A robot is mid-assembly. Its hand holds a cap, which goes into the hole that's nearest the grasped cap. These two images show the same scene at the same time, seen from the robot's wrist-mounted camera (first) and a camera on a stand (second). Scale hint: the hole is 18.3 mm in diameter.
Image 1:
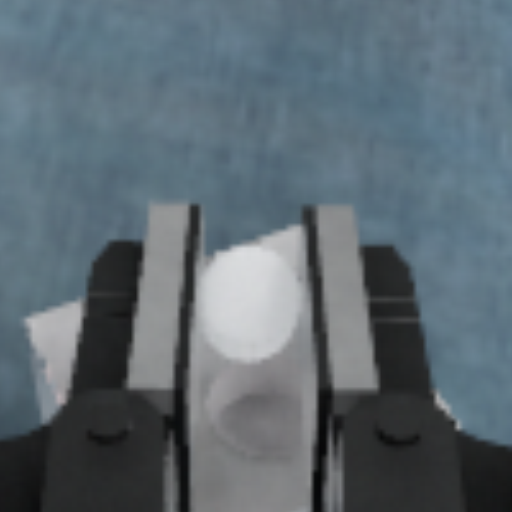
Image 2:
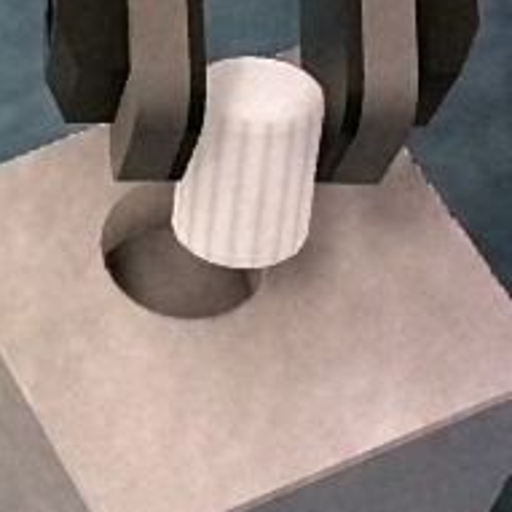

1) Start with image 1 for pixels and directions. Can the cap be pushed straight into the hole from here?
No. Tilt the cap's tail end 27° further from the camera, pivoting on its leading end. Shift the cap 3.6 mm to the right and 6.7 mm nearer to the camera. Then slide it straight in.
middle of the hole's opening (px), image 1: (269, 404)
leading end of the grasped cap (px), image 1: (247, 316)
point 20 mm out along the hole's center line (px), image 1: (273, 327)
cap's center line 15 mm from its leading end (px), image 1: (249, 298)
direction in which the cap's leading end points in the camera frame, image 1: [-0.06, 0.40, 0.91]
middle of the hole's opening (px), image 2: (185, 247)
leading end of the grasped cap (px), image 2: (238, 238)
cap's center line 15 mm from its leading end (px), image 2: (252, 112)
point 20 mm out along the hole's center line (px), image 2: (210, 146)
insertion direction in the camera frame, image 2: [0.06, 0.50, 0.87]
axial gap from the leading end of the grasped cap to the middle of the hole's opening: 13.0 mm
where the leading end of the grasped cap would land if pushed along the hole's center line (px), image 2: (220, 301)
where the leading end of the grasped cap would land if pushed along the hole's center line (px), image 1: (246, 366)
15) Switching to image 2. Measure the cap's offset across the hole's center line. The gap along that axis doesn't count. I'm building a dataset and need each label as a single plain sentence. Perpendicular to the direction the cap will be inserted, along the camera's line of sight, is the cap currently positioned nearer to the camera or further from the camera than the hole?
It is positioned nearer to the camera.
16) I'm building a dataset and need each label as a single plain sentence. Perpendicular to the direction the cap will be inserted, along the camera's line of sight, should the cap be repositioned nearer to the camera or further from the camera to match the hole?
It should be repositioned further from the camera.
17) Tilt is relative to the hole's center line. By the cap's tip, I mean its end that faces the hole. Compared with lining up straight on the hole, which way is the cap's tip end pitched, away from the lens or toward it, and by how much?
Toward the lens, 26°
